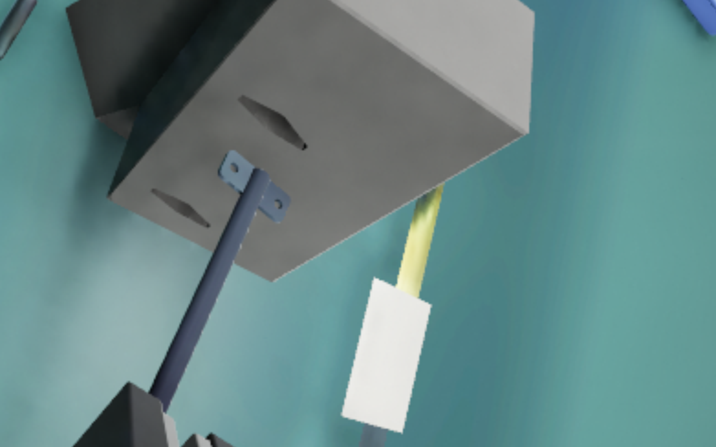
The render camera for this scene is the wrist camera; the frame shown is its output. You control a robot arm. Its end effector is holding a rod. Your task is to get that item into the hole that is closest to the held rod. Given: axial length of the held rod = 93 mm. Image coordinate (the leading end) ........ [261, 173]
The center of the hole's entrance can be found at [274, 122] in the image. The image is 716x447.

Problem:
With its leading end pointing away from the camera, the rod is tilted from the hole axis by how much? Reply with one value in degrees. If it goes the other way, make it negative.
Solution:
1
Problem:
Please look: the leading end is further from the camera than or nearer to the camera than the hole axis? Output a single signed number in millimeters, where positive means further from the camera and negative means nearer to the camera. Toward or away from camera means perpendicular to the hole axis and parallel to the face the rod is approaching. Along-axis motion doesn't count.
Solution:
-3.9
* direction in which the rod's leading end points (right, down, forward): [0.37, -0.82, 0.44]
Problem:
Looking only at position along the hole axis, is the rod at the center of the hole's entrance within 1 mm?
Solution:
no
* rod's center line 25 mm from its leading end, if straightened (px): [236, 270]
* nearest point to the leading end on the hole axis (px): [258, 184]
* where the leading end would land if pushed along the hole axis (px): [277, 111]
